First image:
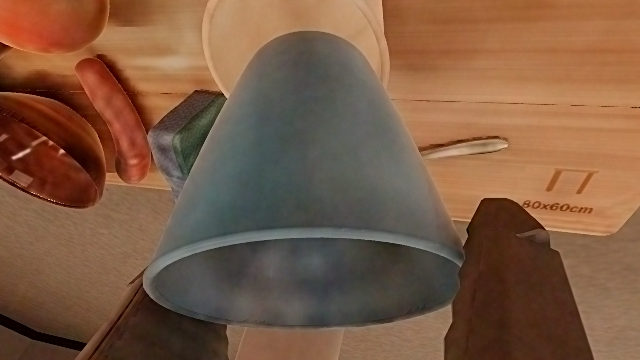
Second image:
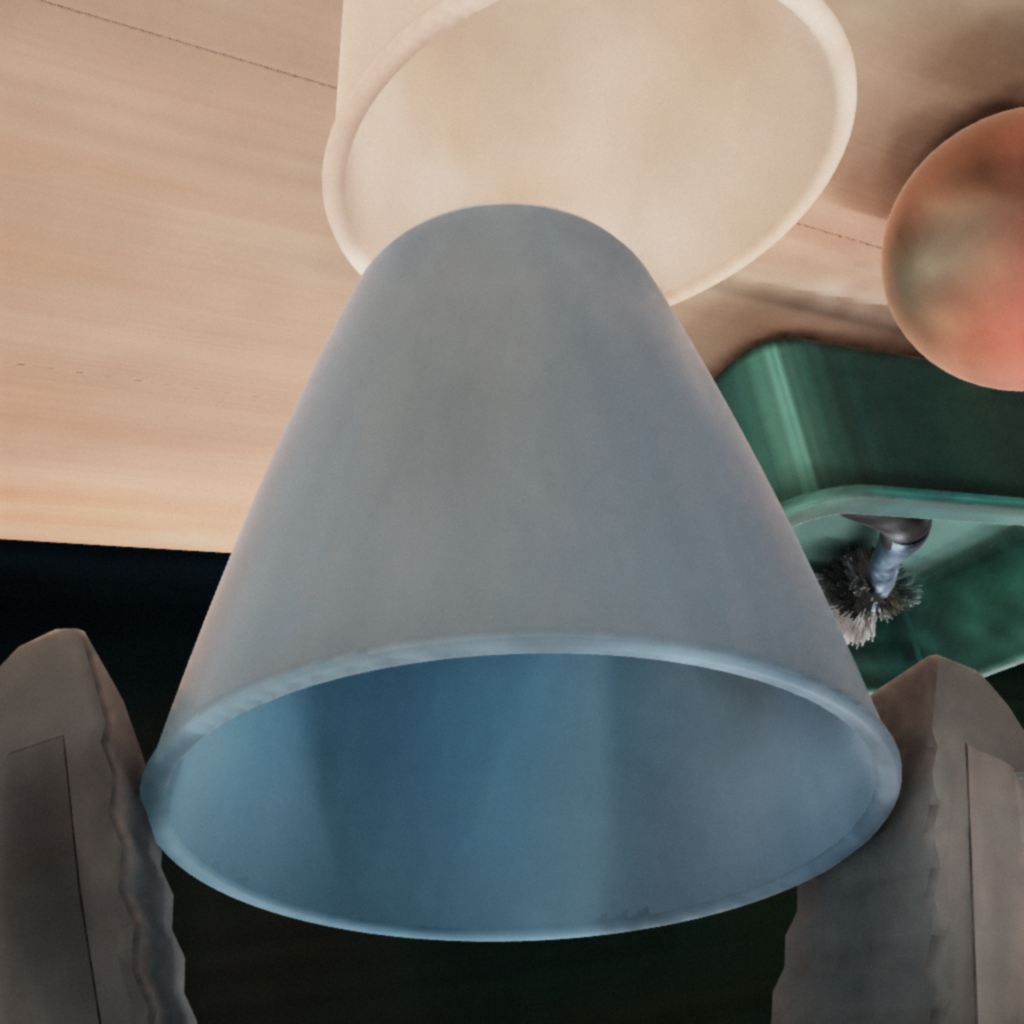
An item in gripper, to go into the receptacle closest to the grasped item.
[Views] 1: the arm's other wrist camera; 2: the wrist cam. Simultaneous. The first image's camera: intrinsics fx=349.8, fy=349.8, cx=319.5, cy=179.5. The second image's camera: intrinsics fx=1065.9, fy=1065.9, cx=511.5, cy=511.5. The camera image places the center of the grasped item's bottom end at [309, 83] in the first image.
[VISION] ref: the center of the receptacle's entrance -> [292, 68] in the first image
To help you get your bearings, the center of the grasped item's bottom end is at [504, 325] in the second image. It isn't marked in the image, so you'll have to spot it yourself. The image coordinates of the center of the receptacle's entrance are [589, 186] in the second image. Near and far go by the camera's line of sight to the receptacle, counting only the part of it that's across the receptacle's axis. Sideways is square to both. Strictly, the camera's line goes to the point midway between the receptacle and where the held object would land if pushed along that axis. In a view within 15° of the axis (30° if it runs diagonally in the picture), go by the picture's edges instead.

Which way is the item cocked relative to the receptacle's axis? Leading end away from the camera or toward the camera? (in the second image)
Away
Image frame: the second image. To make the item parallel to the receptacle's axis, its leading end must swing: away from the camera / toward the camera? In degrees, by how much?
Toward, 15.1°
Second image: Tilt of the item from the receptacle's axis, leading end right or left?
Right
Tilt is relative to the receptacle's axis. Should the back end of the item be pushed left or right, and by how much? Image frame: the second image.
Right, 4.4°
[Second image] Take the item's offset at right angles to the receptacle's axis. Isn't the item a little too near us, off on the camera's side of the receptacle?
Yes
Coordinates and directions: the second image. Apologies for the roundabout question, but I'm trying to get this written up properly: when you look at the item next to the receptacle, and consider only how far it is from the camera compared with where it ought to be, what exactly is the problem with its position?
It's too close to the camera
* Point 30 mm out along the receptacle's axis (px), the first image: [272, 107]
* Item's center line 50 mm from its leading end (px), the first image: [310, 192]
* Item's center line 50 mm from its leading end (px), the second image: [513, 588]
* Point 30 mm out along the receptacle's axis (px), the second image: [623, 335]
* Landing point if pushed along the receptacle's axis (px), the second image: [482, 198]
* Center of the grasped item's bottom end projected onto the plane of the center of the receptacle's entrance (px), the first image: [323, 51]
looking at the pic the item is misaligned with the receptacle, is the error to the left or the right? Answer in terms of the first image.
to the right
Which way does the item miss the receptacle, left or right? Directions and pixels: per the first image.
right
